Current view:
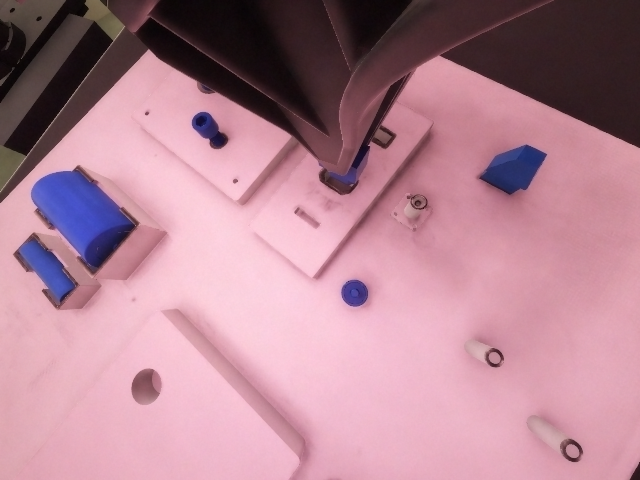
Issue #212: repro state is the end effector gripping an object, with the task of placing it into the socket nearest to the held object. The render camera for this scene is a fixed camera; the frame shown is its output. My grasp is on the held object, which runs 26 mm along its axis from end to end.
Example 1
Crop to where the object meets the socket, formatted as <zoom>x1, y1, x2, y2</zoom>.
<zoom>290, 130, 390, 230</zoom>
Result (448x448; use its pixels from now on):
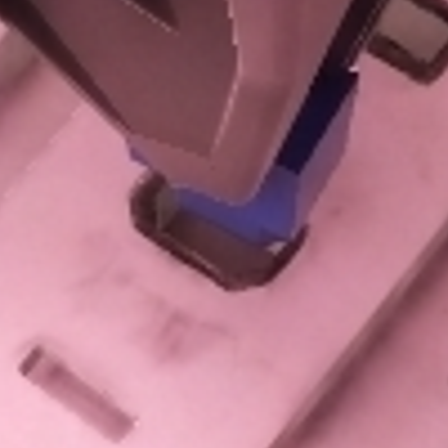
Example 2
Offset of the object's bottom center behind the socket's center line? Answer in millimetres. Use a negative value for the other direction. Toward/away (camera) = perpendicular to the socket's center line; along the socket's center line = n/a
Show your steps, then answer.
Bottom at (236, 198), socket at (214, 222)
Gap along the axis ≈ 8.5 mm
Pushed straight in, it lands at (238, 229)
Its miss has a component of 9.7 px toward the viewer
Scale that way ≈ 7.08 px/mm
Offset = 9.7 / 7.08 = 1.4 mm
=> -1.4
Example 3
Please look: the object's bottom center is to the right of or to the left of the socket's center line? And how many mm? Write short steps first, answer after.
Bottom at (236, 198), socket at (214, 222)
Gap along the axis ≈ 8.5 mm
Pushed straight in, it lands at (238, 229)
Its miss has a component of 23.2 px to the right
Scale that way ≈ 7.72 px/mm
Offset = 23.2 / 7.72 = 3.0 mm
=> right, 3.0 mm
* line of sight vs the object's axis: 25 degrees
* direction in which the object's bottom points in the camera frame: [0.10, 0.17, 0.98]
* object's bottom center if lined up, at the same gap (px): (211, 191)
